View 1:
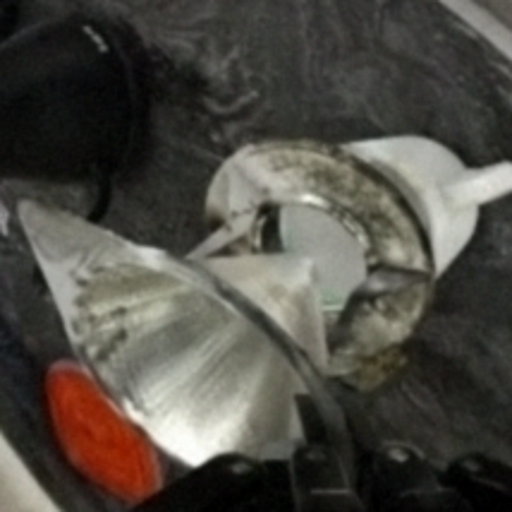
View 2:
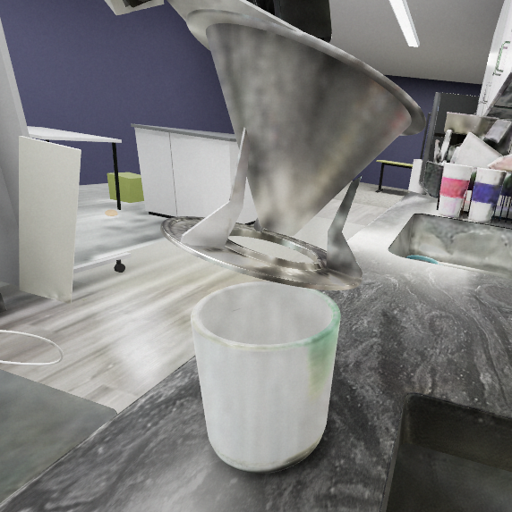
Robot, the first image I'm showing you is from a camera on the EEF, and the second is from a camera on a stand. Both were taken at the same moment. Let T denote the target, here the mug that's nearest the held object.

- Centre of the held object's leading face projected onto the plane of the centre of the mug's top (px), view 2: [270, 309]
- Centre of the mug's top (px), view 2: [270, 308]
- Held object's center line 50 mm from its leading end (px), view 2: [297, 155]
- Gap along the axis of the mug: 0.0343 m
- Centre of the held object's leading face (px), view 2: [271, 251]
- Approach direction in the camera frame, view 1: [0.63, -0.45, 0.63]
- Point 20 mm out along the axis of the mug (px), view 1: [332, 247]
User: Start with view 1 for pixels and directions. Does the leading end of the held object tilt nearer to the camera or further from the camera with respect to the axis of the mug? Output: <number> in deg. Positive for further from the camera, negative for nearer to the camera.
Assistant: -6
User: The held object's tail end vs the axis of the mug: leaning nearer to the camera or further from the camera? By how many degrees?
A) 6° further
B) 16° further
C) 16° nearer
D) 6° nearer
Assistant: A
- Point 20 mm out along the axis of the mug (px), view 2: [270, 275]
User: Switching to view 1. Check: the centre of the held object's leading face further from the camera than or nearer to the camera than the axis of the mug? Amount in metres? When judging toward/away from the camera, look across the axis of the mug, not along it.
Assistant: Further, 0.0011 m
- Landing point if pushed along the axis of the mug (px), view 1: [350, 234]
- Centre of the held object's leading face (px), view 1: [313, 256]
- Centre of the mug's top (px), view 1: [353, 235]
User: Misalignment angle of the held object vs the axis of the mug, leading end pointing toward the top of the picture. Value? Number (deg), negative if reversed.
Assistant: 13
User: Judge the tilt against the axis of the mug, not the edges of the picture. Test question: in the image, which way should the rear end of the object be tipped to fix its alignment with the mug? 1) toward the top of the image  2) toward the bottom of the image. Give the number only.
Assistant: 1
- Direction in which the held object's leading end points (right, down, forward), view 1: [0.56, -0.66, 0.51]
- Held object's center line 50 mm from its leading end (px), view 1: [248, 334]
